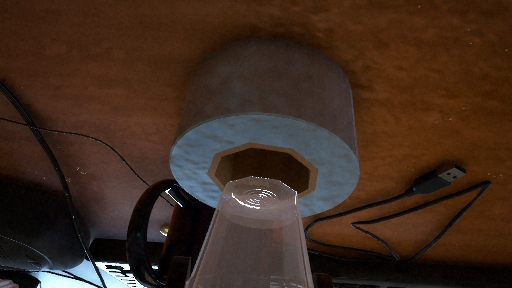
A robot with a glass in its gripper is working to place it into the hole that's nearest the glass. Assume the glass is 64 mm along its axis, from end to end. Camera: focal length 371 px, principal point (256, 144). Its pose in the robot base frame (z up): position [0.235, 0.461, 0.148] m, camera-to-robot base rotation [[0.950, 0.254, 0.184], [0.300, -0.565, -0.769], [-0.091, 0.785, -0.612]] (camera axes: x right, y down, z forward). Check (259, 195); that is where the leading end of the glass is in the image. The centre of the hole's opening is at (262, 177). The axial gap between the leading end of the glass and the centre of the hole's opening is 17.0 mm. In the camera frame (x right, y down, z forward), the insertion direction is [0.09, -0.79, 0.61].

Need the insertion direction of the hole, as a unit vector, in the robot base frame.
[0.00, 0.00, -1.00]
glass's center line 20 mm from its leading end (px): (255, 239)
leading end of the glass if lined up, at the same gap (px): (259, 208)
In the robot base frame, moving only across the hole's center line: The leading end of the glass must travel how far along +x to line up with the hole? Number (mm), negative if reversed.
3.7
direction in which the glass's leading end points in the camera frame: [0.09, -0.81, 0.58]
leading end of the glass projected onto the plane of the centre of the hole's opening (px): (262, 163)
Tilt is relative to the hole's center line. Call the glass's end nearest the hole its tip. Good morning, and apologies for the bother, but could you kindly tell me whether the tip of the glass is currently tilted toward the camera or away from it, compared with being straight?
Toward
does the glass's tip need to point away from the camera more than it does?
yes
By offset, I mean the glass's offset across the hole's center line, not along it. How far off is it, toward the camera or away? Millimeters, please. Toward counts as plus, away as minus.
+11.8 mm
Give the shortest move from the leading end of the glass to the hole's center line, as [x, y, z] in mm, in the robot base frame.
[3.7, -11.3, 0.0]
